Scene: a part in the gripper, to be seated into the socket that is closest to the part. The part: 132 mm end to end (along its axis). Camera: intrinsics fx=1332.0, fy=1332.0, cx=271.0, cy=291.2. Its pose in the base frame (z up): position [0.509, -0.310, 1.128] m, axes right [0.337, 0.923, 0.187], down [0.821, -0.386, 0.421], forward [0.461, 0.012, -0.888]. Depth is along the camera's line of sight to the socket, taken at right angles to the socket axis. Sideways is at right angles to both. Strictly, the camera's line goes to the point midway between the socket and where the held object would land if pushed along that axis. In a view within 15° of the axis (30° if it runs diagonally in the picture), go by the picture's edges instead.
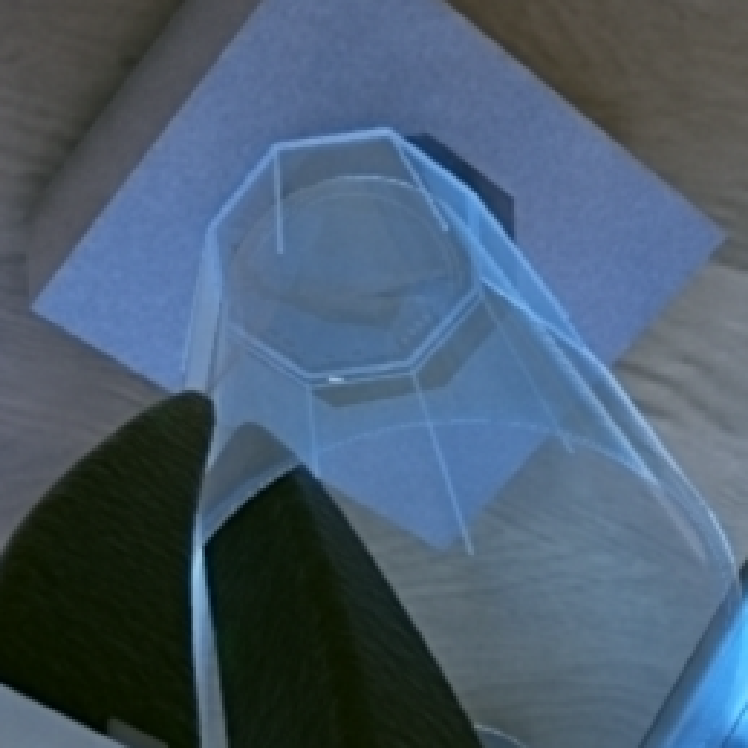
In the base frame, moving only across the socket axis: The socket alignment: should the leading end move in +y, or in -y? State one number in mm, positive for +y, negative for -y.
6.1
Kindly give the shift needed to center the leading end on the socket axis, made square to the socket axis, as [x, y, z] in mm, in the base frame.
[10.0, 6.1, 0.0]
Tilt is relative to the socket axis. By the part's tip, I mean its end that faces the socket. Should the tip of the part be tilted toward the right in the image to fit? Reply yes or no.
no
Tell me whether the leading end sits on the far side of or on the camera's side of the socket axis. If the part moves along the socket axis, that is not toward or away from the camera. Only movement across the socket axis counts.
Camera's side
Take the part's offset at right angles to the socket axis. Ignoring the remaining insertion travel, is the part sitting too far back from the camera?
No.
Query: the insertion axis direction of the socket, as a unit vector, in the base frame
[0.00, 0.00, -1.00]
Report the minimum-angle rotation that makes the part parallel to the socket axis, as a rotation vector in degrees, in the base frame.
[-7, 2, 0]
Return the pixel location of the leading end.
(345, 257)
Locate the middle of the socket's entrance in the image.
(379, 276)
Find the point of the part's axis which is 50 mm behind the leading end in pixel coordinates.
(373, 367)
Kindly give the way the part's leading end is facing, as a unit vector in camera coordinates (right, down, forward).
[-0.05, -0.43, 0.90]
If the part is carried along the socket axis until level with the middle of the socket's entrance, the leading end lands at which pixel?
(340, 249)
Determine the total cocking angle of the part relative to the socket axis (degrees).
7.8 degrees
